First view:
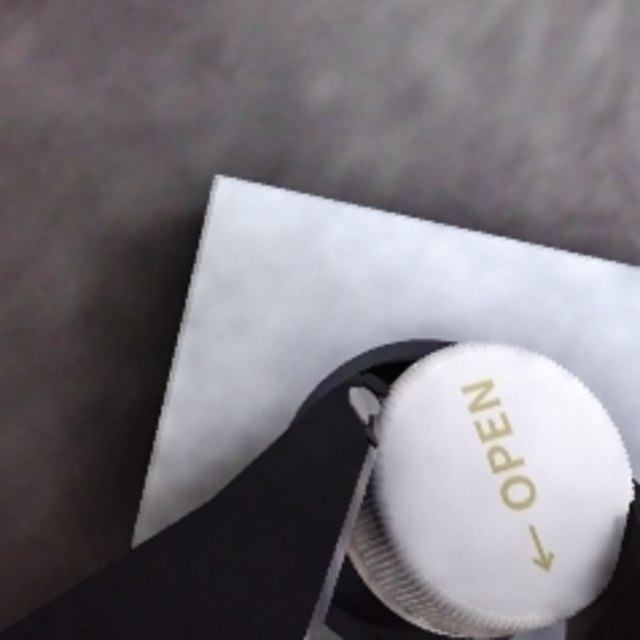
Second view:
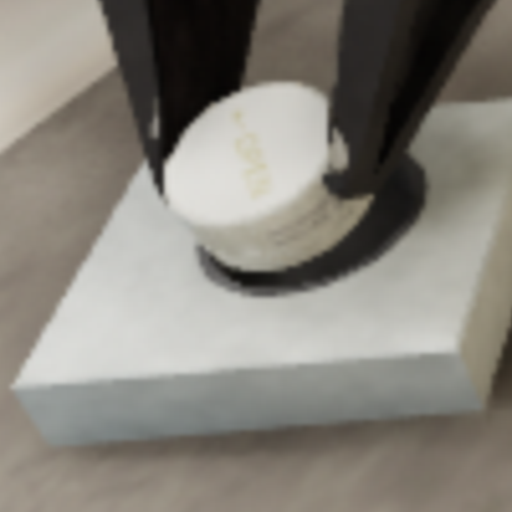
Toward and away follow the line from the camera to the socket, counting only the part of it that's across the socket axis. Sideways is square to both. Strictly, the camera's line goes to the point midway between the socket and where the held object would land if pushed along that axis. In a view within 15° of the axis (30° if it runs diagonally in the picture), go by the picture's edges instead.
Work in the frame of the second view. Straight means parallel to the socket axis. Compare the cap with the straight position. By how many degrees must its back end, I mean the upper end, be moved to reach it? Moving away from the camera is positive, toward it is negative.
+11°

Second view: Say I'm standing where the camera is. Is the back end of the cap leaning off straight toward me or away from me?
Toward

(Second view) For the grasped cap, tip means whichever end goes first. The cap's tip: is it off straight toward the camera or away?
Away, by 11°.

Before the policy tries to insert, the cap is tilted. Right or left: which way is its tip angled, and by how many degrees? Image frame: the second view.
Right, 9 degrees

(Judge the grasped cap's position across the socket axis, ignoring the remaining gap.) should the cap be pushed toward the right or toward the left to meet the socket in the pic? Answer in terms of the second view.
toward the right
